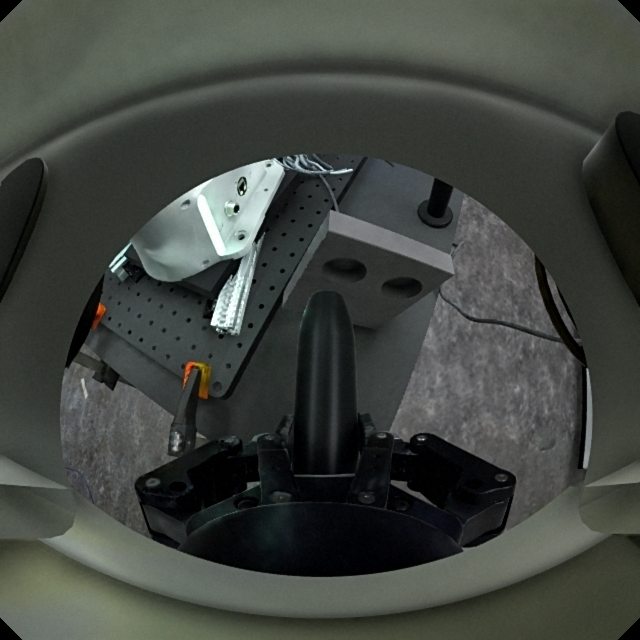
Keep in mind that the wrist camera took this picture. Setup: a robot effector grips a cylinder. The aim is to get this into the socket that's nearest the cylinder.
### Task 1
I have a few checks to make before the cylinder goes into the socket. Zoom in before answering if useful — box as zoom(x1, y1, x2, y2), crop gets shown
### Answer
zoom(190, 210, 440, 460)
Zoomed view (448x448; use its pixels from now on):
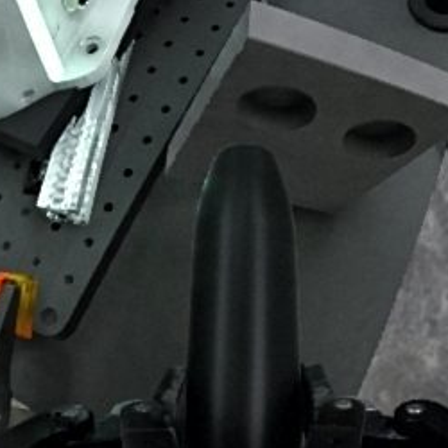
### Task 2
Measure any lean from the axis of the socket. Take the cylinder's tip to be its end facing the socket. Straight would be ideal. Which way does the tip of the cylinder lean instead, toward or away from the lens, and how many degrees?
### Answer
Away from the lens, 4°
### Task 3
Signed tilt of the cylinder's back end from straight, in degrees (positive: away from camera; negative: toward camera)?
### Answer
-4°
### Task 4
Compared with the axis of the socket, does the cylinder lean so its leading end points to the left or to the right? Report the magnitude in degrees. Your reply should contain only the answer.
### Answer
left, 3°
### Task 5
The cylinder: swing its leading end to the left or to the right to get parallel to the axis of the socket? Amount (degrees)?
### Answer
right, 3°
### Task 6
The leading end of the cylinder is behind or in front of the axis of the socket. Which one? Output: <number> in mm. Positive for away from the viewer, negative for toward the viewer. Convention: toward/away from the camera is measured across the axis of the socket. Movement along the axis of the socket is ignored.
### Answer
-0.6
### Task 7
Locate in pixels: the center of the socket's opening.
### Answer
(275, 110)
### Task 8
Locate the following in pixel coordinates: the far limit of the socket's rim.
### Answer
(273, 131)
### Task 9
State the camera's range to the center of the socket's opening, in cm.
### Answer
23.4 cm
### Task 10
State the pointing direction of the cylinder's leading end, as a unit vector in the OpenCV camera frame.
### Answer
[0.01, -0.87, 0.49]
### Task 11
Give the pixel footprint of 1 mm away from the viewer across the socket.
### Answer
1.3
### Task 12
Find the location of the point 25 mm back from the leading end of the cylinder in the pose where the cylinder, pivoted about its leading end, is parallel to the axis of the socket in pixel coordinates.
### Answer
(240, 215)
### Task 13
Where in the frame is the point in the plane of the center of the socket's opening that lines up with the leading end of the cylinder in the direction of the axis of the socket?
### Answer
(248, 107)
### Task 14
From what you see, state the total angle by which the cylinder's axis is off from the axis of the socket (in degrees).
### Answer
6°
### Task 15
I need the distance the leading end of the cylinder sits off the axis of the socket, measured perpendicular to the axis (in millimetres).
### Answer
11.9 mm
